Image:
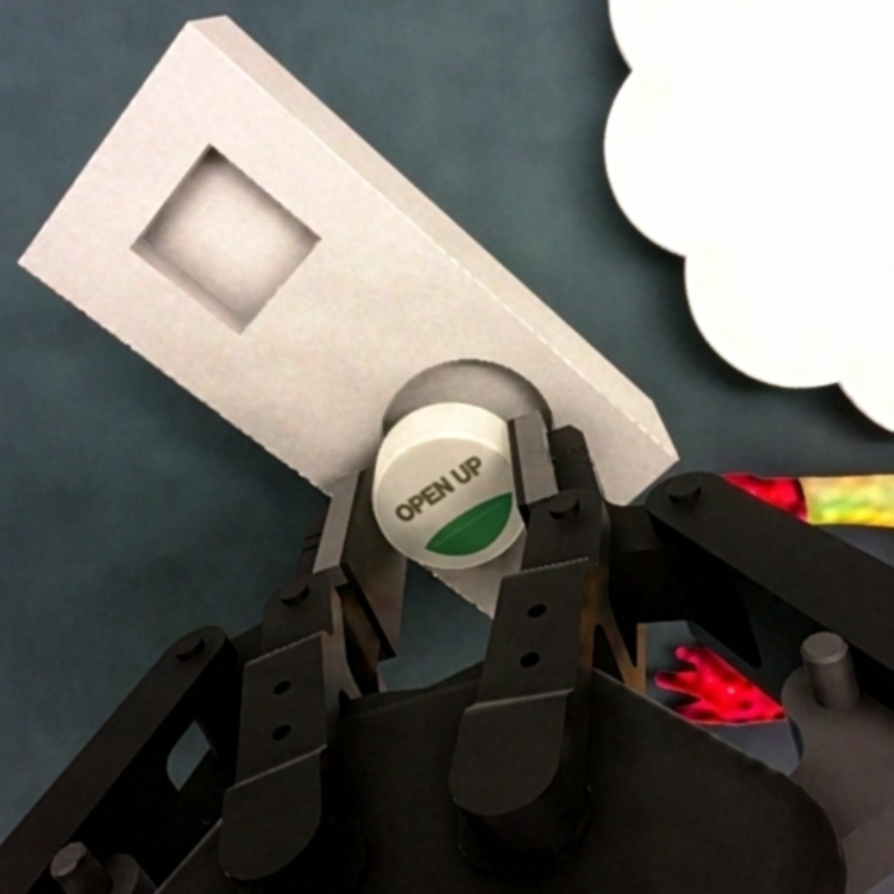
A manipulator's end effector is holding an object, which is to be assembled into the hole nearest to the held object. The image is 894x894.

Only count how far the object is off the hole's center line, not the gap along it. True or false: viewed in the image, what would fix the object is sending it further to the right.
True
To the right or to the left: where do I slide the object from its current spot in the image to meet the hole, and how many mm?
To the right, 3.4 mm
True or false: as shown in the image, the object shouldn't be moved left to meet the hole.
True
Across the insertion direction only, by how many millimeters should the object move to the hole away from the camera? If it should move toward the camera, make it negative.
-5.3 mm
